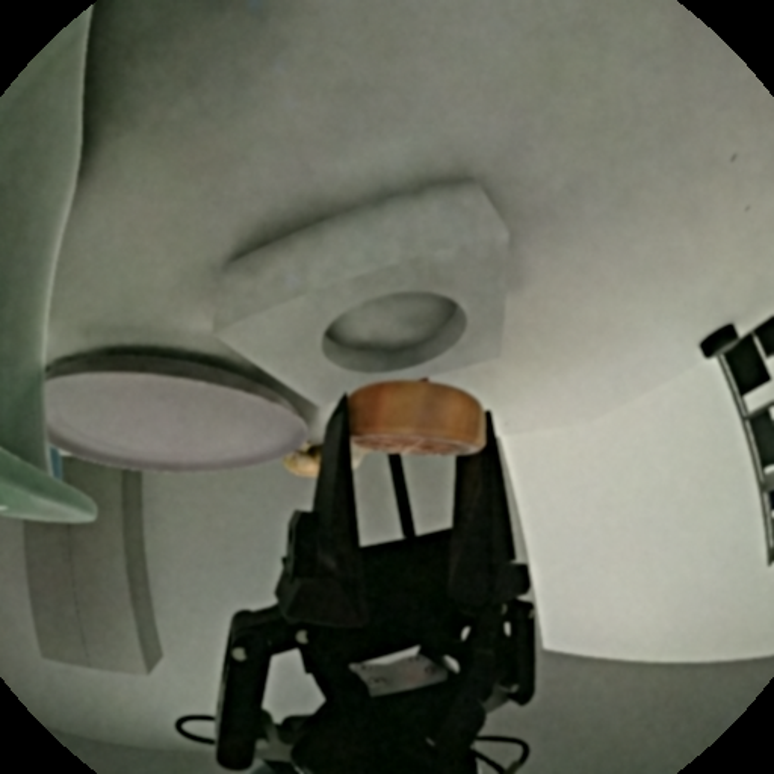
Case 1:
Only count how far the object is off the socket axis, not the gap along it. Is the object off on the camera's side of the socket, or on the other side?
the other side
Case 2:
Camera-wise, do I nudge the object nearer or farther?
nearer
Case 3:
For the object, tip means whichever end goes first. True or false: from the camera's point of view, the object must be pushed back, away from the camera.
False
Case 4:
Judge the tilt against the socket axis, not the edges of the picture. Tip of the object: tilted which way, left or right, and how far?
15° to the right
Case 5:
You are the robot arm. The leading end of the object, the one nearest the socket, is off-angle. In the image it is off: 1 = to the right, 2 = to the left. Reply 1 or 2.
1
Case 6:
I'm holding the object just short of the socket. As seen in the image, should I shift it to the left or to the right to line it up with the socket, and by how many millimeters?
To the left, 2.4 mm
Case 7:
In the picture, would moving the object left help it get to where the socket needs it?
Yes
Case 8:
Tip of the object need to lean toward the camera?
No
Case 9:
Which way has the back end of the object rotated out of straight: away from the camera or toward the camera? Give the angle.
Away from the camera, 3°
